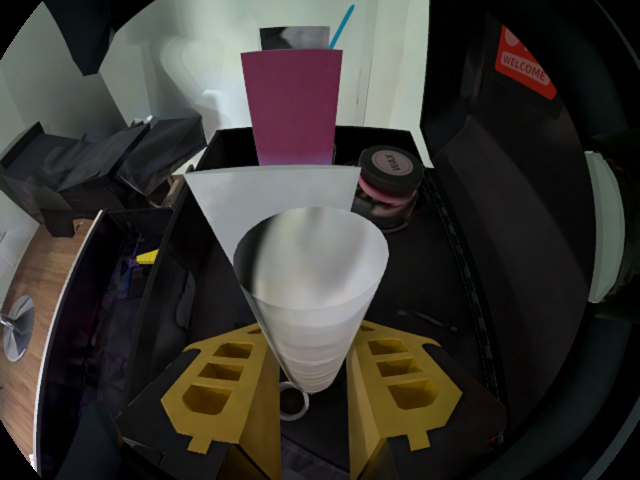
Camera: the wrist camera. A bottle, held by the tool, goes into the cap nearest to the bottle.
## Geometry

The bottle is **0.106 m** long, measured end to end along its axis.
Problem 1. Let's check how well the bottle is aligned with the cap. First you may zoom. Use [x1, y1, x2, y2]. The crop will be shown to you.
[250, 340, 370, 460]
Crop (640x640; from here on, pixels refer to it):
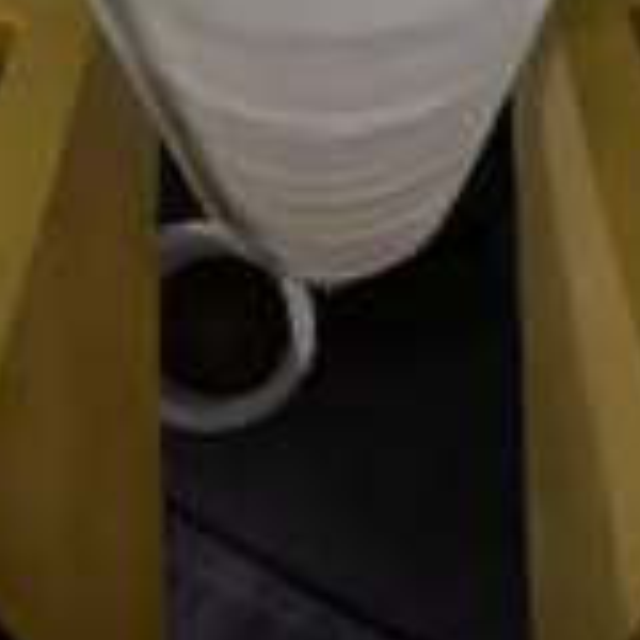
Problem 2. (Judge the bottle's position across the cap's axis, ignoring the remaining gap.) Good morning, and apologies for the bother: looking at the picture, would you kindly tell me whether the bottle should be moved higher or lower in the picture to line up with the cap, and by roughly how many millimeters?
Lower, by 12.7 mm
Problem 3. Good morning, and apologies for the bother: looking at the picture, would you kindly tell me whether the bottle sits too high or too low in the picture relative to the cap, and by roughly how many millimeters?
Too high, by 12.7 mm
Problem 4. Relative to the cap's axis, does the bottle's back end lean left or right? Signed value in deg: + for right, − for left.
1
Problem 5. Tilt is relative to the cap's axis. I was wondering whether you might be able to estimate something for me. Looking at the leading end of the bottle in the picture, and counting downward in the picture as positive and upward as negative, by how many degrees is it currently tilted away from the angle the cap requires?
+9°
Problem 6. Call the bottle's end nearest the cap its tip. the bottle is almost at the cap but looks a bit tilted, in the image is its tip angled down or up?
its tip is angled down.
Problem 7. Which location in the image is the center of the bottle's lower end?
(324, 213)
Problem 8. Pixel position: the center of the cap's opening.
(202, 326)
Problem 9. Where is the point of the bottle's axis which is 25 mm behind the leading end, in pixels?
(325, 148)
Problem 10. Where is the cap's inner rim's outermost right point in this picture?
(292, 329)
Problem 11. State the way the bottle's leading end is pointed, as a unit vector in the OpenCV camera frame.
[-0.03, 0.72, 0.70]
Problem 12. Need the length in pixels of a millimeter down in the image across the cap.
8.9
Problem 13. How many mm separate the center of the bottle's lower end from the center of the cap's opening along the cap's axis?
Unclear when looking along the axis: probably 0 to 11 mm. A side view would settle it.
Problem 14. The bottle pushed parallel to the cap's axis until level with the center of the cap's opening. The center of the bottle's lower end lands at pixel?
(325, 217)
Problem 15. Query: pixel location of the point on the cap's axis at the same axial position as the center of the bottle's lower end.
(198, 326)
